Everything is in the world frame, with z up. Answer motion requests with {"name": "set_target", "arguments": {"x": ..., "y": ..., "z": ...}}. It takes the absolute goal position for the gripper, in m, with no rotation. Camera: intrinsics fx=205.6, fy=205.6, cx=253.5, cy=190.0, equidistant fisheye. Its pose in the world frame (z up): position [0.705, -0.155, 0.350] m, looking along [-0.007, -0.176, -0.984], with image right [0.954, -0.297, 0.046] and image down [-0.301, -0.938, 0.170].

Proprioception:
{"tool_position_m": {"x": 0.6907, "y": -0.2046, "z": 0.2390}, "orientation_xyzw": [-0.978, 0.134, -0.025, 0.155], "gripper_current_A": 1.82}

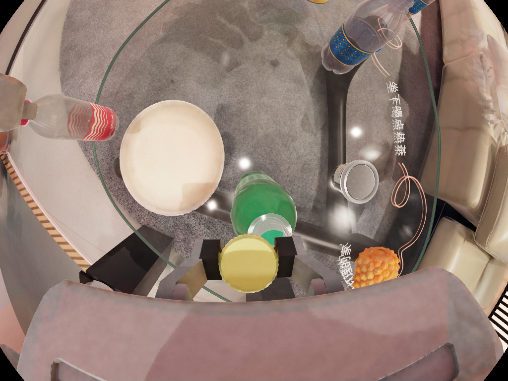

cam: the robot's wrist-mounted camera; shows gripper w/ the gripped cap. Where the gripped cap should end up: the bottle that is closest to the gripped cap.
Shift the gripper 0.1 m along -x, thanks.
{"name": "set_target", "arguments": {"x": 0.5907, "y": -0.2046, "z": 0.2390}}

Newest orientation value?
[-0.978, 0.134, -0.025, 0.155]

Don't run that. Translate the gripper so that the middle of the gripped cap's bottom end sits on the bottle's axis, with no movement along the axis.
{"name": "set_target", "arguments": {"x": 0.7068, "y": -0.2076, "z": 0.2390}}
